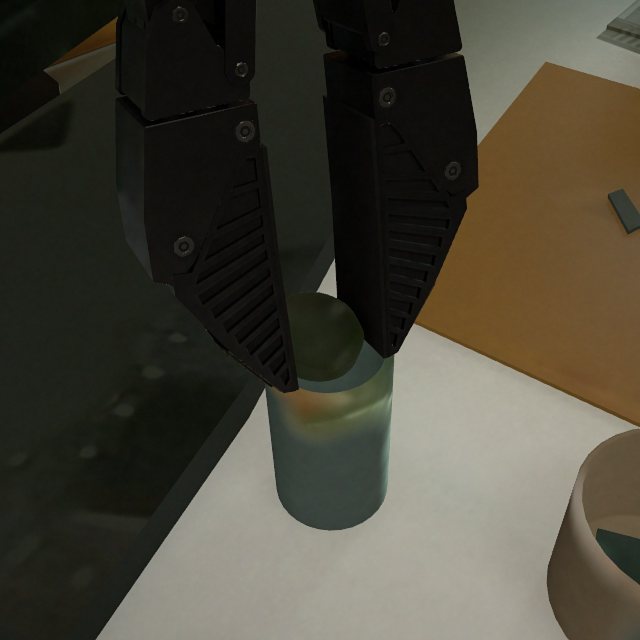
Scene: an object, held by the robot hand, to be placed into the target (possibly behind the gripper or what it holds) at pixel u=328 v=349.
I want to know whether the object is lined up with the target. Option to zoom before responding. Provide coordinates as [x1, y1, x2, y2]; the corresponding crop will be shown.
[160, 240, 450, 530]
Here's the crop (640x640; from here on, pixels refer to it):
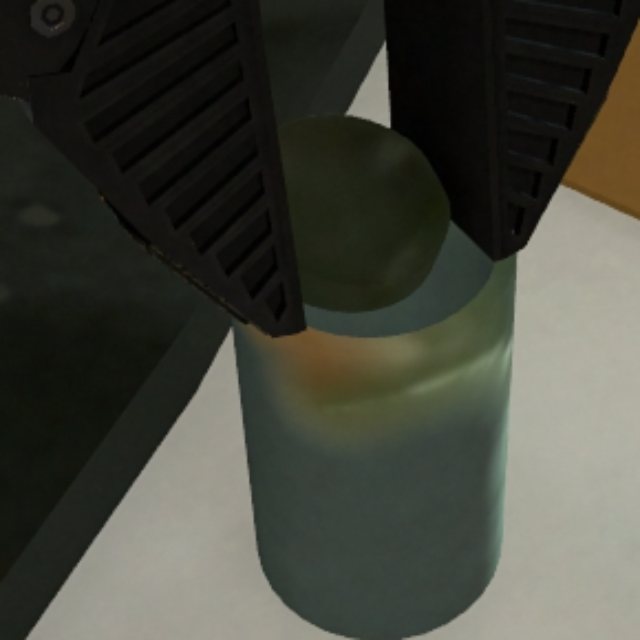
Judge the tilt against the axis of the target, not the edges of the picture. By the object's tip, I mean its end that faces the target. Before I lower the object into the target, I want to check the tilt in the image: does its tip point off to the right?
No
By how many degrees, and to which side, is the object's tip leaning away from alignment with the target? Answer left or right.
13.8 degrees, left
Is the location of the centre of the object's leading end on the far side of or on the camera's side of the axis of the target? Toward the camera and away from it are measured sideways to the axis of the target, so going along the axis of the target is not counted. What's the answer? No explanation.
camera's side
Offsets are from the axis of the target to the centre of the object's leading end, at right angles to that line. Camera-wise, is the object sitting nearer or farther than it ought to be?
nearer
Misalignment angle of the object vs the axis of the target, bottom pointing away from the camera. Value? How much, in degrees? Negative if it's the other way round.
8.8
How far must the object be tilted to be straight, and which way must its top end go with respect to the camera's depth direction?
8.8 degrees, top end away from the camera
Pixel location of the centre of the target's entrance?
[370, 241]
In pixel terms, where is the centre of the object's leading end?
[337, 226]
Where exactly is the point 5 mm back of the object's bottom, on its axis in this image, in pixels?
[345, 203]
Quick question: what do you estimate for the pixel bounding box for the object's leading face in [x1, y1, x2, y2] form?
[234, 144, 436, 314]
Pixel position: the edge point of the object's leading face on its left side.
[234, 216]
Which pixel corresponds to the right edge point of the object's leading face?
[437, 237]
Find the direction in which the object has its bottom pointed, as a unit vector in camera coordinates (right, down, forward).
[-0.22, 0.60, 0.77]
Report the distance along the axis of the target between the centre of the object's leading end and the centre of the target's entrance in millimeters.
7.2 mm
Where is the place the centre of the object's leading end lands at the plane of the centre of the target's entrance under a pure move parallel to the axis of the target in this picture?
[338, 265]
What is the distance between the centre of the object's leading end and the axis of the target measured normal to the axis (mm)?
5.9 mm
